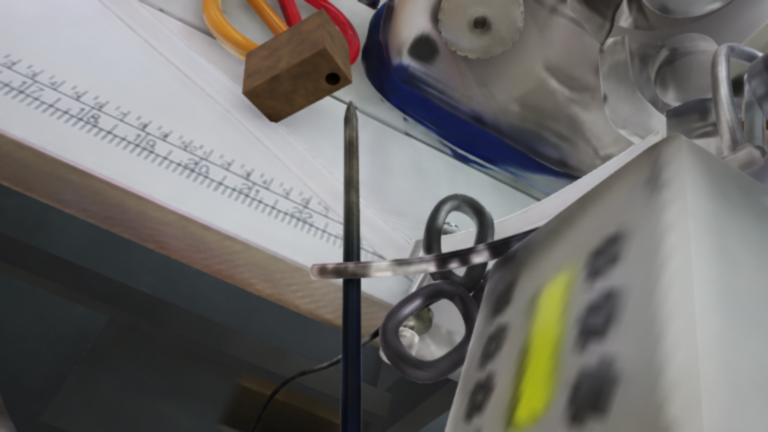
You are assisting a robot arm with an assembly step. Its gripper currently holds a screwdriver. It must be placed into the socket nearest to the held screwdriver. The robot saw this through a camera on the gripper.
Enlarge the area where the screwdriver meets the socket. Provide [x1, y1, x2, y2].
[280, 60, 390, 170]
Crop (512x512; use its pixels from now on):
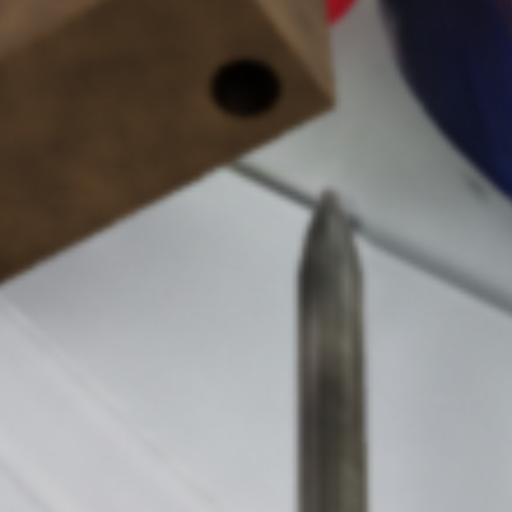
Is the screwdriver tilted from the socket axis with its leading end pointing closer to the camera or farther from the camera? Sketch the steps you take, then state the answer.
Leading end at (329, 193)
30 mm back along its center line: (326, 415)
If it were straight, that would be at (351, 405)
The difference has a component of 9.1 px farther from the camera
At about 7.94 px/mm, that's 9.1 / 7.94 = 1.1 mm
Its tail end leans asin(1.1 / 30) = 2° that way, so its leading end points closer to the camera
So: closer
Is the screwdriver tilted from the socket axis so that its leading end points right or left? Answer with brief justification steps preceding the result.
Leading end at (329, 193)
30 mm back along its center line: (326, 415)
If it were straight, that would be at (351, 405)
The difference has a component of 25.3 px left
At about 10.97 px/mm, that's 25.3 / 10.97 = 2.3 mm
Its tail end leans asin(2.3 / 30) = 4° that way, so its leading end points right
So: right
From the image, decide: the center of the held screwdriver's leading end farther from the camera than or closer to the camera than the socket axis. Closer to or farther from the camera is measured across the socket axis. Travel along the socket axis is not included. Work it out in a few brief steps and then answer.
Leading end at (329, 193), socket at (245, 88)
Gap along the axis ≈ 21.3 mm
Pushed straight in, it lands at (316, 61)
Its miss has a component of 21.9 px closer to the camera
Scale that way ≈ 7.99 px/mm
Offset = 21.9 / 7.99 = 2.7 mm
So: closer
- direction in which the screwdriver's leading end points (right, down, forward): [-0.03, -0.81, 0.59]
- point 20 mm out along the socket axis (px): (254, 212)
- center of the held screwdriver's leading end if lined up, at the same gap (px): (255, 220)
